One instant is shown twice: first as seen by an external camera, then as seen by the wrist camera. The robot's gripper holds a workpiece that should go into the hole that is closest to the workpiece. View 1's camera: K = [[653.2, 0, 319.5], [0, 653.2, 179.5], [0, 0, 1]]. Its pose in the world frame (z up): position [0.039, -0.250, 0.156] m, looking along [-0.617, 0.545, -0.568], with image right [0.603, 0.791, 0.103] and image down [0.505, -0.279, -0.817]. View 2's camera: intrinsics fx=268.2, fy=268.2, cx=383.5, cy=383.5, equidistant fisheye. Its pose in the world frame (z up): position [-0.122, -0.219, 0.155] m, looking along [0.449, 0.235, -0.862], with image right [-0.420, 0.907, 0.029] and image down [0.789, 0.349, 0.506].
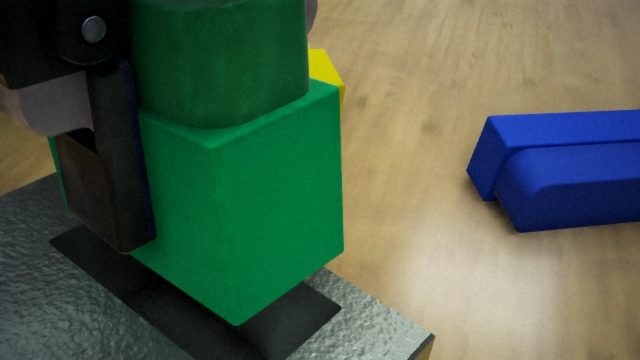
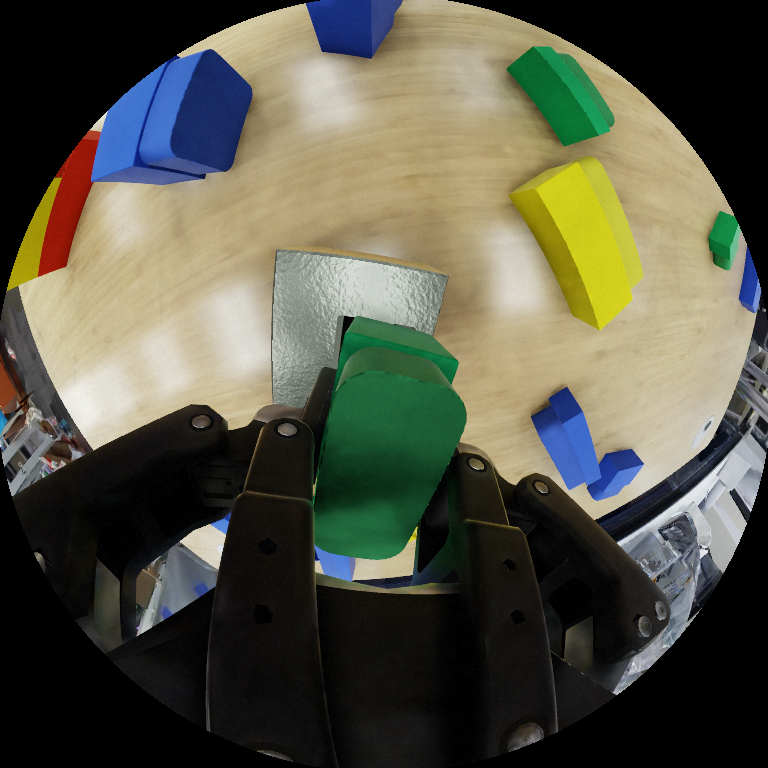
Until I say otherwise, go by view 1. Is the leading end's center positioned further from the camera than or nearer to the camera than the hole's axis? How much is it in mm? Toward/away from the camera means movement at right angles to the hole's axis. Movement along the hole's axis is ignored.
Further, 4.4 mm
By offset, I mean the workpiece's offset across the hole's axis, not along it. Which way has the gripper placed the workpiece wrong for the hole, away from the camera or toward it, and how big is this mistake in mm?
Away from the camera, 4.4 mm.
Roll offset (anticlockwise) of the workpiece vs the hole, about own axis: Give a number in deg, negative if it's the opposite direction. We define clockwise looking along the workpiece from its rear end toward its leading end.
-4
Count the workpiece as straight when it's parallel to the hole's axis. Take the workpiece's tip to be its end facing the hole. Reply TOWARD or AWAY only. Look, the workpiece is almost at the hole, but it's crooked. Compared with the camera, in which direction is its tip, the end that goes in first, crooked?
TOWARD
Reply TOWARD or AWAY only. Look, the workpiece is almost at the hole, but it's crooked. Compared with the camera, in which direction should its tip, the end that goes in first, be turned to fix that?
AWAY
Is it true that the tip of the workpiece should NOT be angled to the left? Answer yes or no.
no
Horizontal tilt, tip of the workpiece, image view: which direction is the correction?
Left
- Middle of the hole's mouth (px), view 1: (191, 273)
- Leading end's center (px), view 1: (197, 229)
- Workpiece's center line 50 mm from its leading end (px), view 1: (162, 14)
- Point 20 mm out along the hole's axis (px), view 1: (190, 205)
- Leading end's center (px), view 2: (375, 396)
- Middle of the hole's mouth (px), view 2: (365, 387)
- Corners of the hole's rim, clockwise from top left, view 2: (338, 314), (416, 327), (387, 443), (325, 435)
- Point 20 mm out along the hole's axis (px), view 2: (364, 414)
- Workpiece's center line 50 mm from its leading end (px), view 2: (375, 472)
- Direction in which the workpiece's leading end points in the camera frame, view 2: [-0.03, -0.36, 0.93]
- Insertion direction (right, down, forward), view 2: [-0.03, -0.51, 0.86]
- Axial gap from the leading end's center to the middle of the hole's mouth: 9.6 mm
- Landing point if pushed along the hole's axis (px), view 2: (375, 385)
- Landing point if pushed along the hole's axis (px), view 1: (197, 260)
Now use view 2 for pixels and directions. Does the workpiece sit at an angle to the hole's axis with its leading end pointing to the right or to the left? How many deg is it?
0 degrees
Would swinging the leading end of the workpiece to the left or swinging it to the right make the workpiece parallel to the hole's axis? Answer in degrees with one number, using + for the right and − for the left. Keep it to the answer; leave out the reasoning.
0
